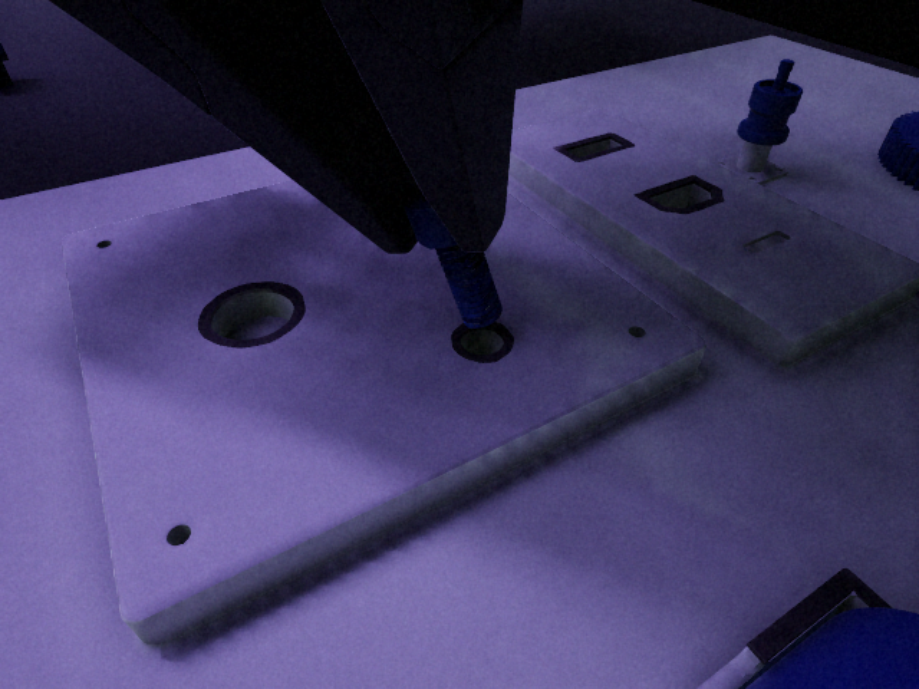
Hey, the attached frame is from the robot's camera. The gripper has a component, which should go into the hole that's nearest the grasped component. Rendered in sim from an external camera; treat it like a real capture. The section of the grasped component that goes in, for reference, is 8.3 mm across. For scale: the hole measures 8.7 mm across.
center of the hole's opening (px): [482, 340]
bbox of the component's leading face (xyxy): [462, 301, 502, 328]
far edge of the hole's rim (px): [482, 325]
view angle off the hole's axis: 48°
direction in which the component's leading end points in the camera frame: [0.30, 0.73, 0.61]
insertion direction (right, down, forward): [0.00, 0.74, 0.68]
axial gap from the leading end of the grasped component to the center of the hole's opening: 4.3 mm
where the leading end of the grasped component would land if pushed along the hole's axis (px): [482, 331]
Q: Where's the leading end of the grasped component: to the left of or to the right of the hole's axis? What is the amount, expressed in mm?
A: left, 0.1 mm
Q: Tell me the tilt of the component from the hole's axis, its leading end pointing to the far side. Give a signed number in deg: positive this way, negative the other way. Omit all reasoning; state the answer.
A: -1
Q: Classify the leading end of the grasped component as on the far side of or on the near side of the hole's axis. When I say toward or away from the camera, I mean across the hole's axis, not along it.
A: far side
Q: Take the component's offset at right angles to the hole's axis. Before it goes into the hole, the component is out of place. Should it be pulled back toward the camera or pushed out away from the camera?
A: Pulled back
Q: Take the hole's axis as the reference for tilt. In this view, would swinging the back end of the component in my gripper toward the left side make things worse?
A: Yes
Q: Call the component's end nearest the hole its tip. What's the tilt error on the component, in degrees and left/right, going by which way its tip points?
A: 18° right
